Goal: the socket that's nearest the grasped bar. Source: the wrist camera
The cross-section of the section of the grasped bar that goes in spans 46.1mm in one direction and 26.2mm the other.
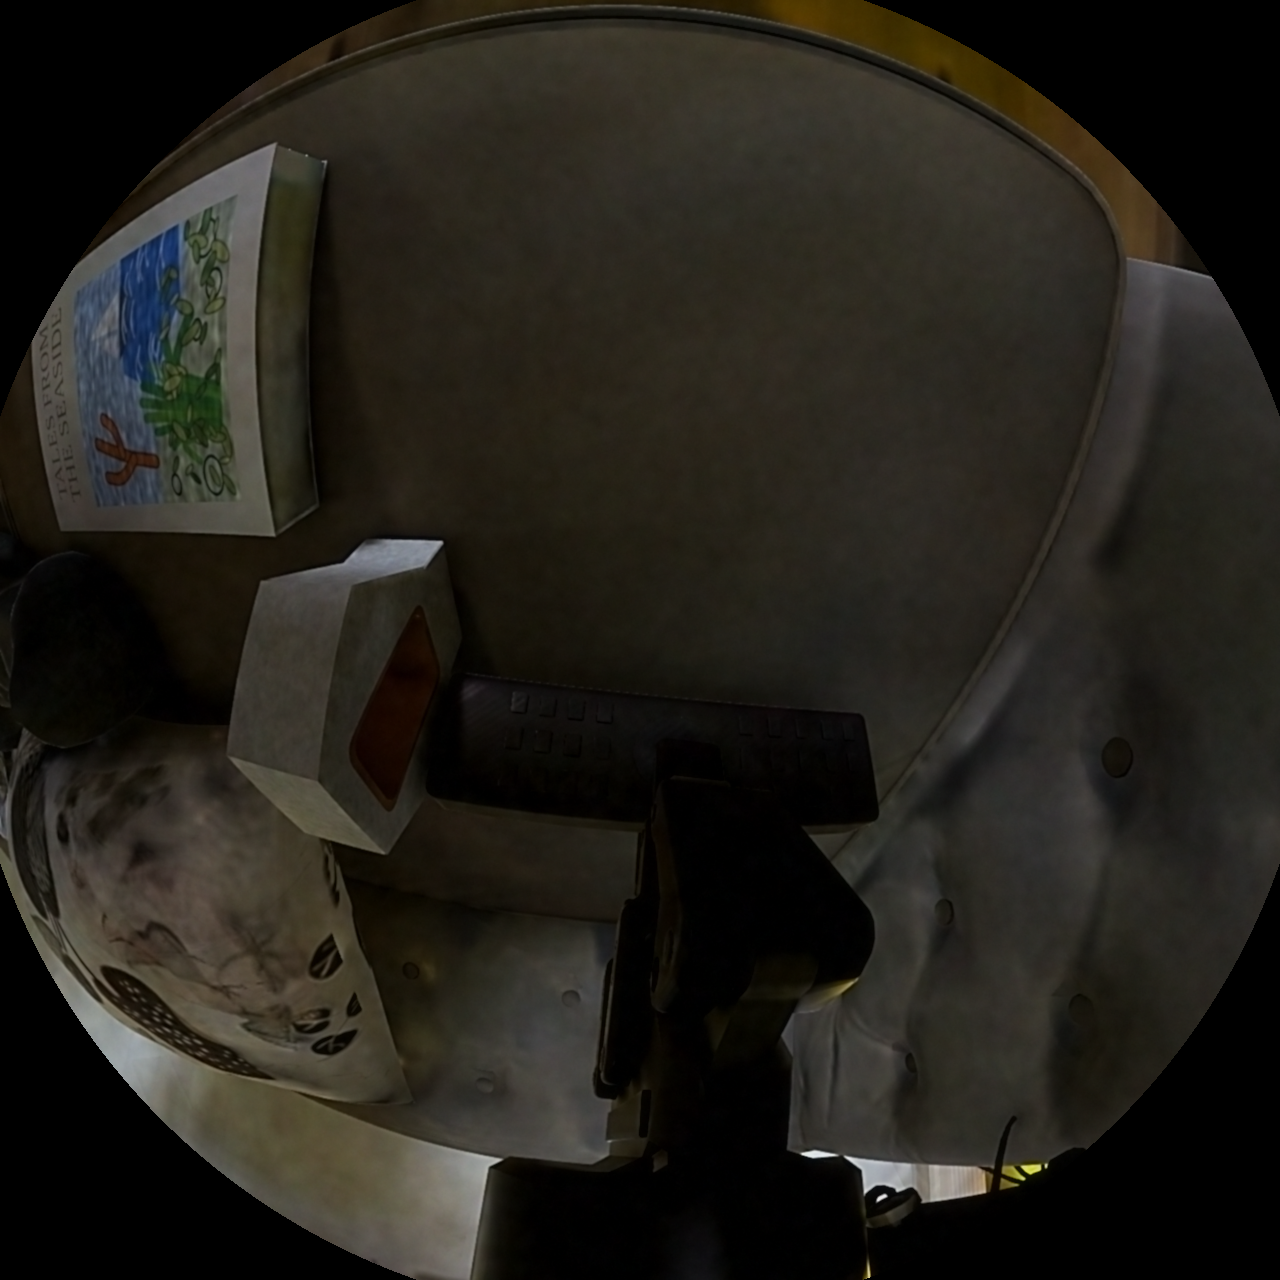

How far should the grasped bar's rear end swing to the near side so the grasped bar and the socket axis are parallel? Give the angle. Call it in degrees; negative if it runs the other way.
+4
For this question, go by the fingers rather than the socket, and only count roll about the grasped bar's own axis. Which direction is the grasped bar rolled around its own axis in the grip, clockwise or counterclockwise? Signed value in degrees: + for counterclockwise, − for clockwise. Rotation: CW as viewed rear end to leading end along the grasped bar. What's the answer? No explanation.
+29
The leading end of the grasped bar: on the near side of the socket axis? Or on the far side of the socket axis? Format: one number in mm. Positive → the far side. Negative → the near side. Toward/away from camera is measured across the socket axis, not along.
+33.4
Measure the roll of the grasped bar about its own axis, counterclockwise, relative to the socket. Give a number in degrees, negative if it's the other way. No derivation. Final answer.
+12
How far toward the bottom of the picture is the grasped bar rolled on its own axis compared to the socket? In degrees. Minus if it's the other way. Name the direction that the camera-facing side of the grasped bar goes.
+12
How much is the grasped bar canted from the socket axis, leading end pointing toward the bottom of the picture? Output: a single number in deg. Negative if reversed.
-1
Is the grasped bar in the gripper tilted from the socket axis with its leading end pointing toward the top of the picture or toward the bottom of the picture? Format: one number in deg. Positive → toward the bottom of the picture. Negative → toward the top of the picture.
-1
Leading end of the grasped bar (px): [443, 740]
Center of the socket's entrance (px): [402, 706]
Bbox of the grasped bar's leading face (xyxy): [421, 670, 461, 807]
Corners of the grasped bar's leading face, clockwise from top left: [449, 670], [461, 700], [439, 807], [421, 790]
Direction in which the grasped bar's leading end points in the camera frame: [-0.99, -0.12, -0.11]
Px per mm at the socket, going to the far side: 1.4
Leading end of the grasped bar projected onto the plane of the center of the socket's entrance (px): [438, 739]
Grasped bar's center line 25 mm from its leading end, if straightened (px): [509, 748]
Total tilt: 4°
